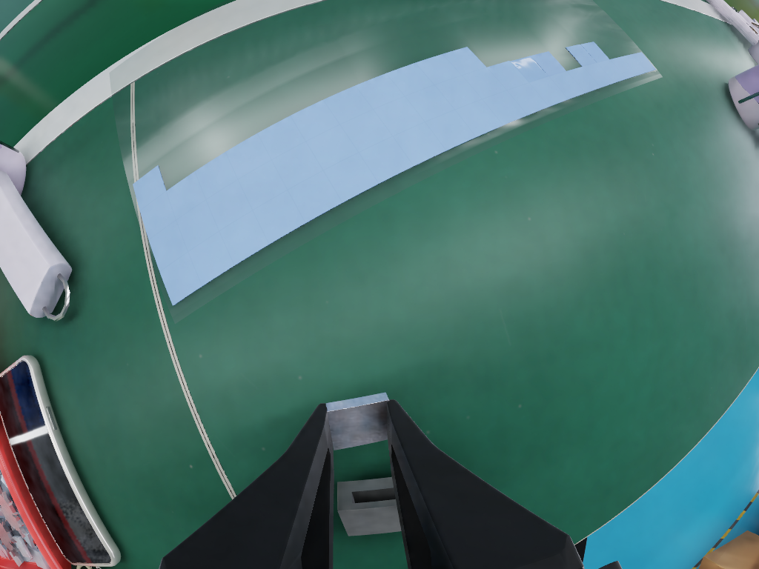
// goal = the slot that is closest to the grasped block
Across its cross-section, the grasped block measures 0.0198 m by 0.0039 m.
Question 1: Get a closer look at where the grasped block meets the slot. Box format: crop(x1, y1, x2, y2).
crop(290, 390, 450, 550)
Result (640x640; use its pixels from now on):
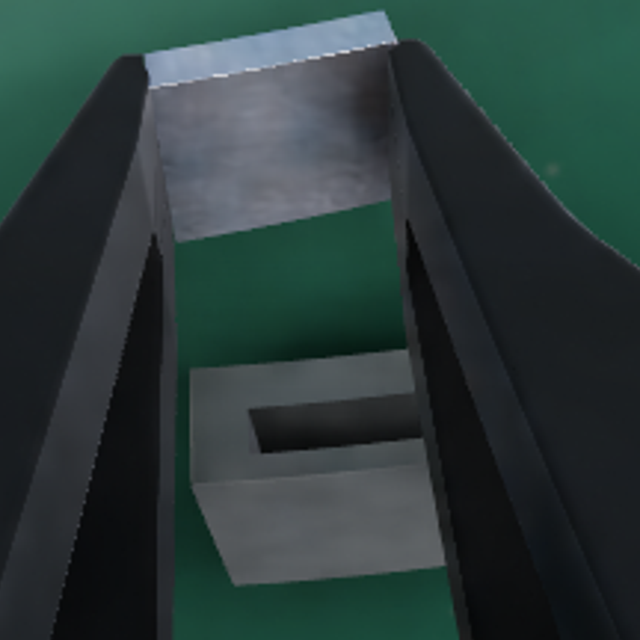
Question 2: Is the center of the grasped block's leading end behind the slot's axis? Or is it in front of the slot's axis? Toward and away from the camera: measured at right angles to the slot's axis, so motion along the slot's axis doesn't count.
behind
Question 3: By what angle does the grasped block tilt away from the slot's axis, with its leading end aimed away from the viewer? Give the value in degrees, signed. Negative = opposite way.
-1
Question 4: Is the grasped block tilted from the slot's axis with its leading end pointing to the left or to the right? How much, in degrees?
4° left
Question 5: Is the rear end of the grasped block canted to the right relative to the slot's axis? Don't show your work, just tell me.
yes
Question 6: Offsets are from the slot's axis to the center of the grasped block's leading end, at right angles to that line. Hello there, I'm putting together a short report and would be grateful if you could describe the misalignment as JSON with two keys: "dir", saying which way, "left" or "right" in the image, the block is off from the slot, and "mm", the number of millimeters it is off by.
{"dir": "left", "mm": 2.7}
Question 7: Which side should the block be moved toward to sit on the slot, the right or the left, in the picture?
right
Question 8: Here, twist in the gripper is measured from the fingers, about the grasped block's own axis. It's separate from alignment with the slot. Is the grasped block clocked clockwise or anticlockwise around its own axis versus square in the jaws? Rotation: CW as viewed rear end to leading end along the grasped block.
anticlockwise
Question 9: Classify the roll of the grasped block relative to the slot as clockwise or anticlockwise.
anticlockwise
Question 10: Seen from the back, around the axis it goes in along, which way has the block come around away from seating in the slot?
Counterclockwise
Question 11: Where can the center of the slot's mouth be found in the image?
[354, 422]
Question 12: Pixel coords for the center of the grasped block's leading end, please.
[283, 205]
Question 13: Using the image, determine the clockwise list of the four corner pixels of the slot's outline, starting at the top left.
[247, 408], [456, 386], [464, 432], [249, 454]
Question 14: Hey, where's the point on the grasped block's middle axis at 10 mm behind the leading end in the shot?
[276, 131]
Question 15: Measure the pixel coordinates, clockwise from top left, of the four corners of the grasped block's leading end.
[168, 210], [386, 167], [398, 198], [176, 243]
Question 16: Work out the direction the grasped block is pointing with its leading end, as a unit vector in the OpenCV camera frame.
[0.02, 0.91, 0.42]
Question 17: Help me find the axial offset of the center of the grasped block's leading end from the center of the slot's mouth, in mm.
31.6
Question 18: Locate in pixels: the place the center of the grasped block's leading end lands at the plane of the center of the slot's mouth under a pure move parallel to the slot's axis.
[319, 379]
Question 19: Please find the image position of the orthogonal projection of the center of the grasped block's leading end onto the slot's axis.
[324, 253]
